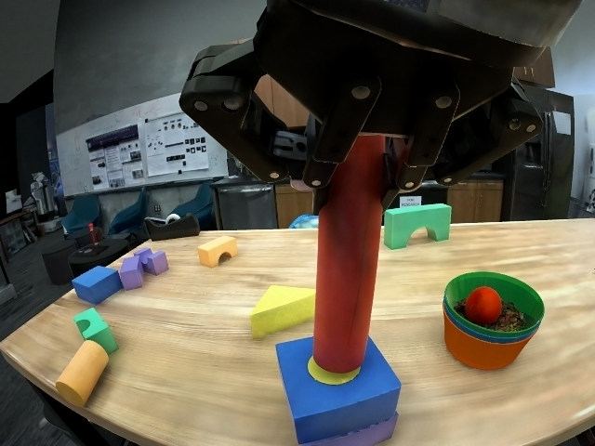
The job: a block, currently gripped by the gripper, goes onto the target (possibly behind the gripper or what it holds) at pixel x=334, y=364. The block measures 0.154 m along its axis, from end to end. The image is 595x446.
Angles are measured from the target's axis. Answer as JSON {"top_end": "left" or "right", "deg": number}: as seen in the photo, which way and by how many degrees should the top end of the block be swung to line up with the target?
{"top_end": "left", "deg": 5}

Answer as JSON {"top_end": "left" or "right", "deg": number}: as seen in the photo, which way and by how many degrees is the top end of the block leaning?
{"top_end": "right", "deg": 5}

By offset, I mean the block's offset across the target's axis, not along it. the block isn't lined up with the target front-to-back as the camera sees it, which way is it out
back, away from the camera

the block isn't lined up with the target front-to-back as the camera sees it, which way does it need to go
forward, toward the camera

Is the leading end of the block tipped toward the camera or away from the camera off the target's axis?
Toward

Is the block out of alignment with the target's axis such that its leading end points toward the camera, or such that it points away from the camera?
Toward

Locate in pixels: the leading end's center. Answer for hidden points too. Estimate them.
(338, 356)

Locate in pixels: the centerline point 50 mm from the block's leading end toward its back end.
(344, 298)

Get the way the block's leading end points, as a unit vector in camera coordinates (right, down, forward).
[-0.01, 0.97, 0.26]

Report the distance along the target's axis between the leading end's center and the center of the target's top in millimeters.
5.5 mm

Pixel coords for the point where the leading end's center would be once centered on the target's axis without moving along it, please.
(334, 359)

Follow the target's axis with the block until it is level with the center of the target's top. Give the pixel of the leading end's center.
(338, 361)

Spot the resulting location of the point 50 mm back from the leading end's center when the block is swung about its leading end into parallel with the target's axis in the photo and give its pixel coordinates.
(338, 300)
